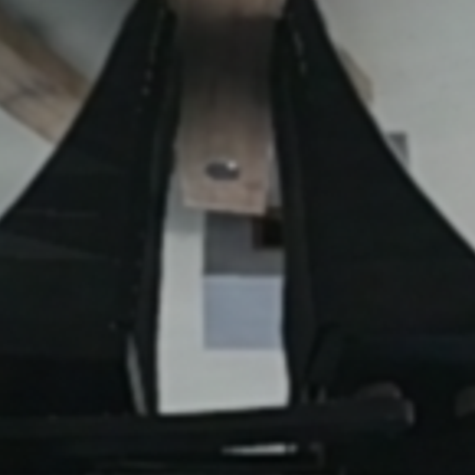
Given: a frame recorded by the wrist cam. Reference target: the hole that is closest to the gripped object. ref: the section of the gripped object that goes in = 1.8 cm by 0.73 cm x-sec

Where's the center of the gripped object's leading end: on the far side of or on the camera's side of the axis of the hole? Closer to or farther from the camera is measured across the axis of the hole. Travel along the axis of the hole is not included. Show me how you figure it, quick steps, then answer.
Leading end at (224, 196), hole at (306, 228)
Gap along the axis ≈ 6.7 mm
Pushed straight in, it lands at (224, 210)
Its miss has a component of 10.1 px away from the camera
Scale that way ≈ 4.07 px/mm
Offset = 10.1 / 4.07 = 2.5 mm
So: Far side

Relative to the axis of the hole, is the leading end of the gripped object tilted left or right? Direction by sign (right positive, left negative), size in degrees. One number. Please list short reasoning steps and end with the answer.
Leading end at (224, 196)
50 mm back along its center line: (224, 58)
If it were straight, that would be at (226, 59)
The difference has a component of 2.3 px left
At about 5.87 px/mm, that's 2.3 / 5.87 = 0.4 mm
Its rear end leans asin(0.4 / 50) = 0° that way
So: 0

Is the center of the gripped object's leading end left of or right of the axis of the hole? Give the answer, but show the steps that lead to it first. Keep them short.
Leading end at (224, 196), hole at (306, 228)
Gap along the axis ≈ 6.7 mm
Pushed straight in, it lands at (224, 210)
Its miss has a component of 83.9 px left
Scale that way ≈ 4.55 px/mm
Offset = 83.9 / 4.55 = 18.4 mm
So: Left
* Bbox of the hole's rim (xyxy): [261, 209, 352, 246]
